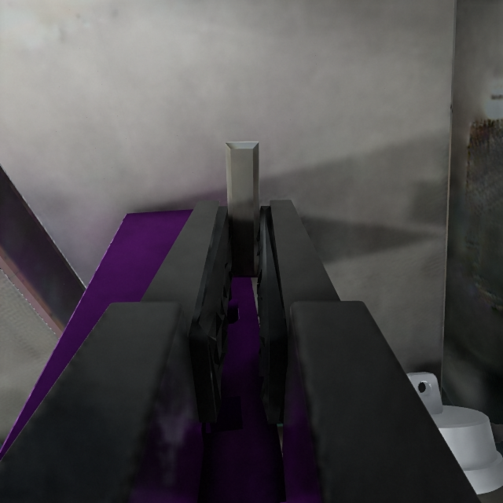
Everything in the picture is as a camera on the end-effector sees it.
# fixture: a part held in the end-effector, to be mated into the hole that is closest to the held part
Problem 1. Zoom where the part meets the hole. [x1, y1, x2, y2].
[110, 140, 360, 390]
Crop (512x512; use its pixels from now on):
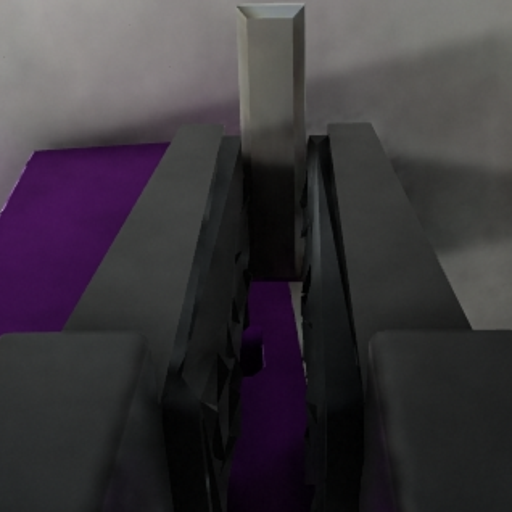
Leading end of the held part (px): [277, 273]
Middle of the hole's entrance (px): [226, 352]
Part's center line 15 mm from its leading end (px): [274, 131]
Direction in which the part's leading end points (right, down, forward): [0.01, 0.93, 0.35]
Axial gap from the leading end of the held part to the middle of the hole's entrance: 7.0 mm
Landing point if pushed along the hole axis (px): [279, 326]
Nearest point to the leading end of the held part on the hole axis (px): [221, 298]
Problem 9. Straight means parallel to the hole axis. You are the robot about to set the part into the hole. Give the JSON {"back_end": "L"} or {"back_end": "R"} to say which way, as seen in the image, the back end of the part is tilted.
{"back_end": "R"}
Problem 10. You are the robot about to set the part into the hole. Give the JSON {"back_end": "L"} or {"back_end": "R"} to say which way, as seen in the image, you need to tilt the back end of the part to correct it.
{"back_end": "L"}
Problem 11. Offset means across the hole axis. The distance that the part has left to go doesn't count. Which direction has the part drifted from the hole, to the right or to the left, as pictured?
It has drifted to the right.
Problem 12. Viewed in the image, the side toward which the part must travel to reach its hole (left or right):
Left
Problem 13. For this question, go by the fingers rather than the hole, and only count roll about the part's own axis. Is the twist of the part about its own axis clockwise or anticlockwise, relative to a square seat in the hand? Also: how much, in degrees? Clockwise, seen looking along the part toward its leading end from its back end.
2° clockwise
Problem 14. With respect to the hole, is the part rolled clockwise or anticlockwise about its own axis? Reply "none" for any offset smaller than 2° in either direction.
Clockwise
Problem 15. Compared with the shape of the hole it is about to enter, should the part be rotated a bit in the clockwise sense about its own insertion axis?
No
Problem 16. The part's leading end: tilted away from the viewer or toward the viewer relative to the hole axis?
Toward
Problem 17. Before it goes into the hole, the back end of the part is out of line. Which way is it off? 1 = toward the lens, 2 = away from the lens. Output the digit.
2
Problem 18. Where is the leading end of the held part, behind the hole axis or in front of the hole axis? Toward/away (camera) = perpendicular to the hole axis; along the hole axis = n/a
Behind
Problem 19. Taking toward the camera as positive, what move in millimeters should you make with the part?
3.6 mm
